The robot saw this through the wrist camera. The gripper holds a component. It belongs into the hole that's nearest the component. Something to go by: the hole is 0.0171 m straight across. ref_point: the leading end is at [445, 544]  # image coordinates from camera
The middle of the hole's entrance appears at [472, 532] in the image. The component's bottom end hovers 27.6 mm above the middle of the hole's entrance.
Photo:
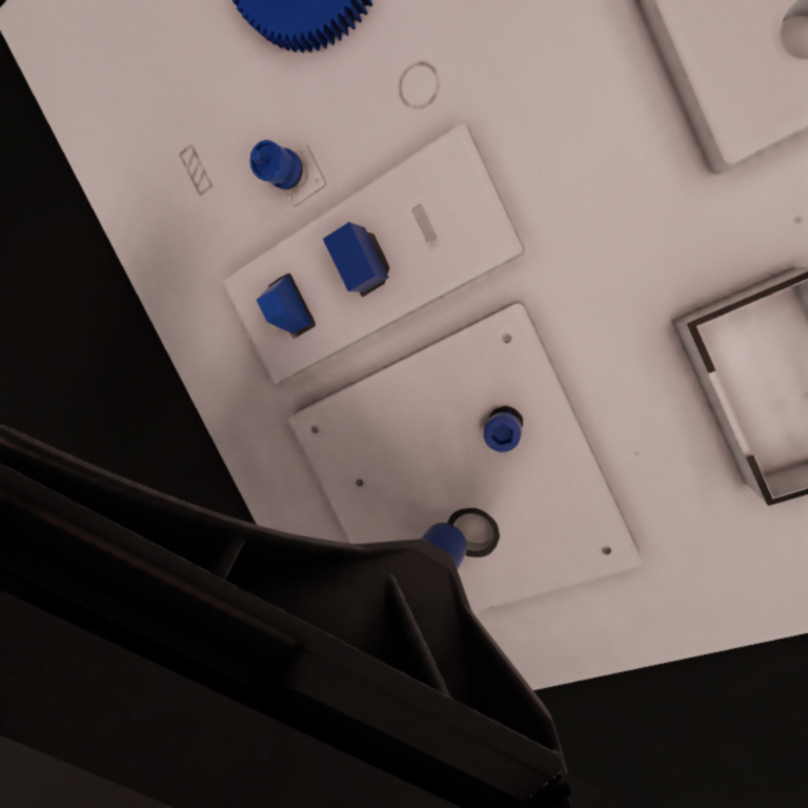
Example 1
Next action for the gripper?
Swing the component's back end 4° right and 3° farther from the camera, pivoting on its leading end. Move the component 8.2 mm right and 6.0 mm farther from the camera. Then push it straight in.

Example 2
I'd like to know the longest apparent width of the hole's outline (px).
43 px

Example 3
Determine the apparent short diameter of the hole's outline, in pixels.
37 px

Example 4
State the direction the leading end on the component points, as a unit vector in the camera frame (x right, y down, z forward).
[0.33, -0.12, 0.94]

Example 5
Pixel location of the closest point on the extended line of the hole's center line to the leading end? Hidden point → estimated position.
[461, 567]

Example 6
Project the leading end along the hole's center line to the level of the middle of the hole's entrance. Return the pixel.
[458, 512]
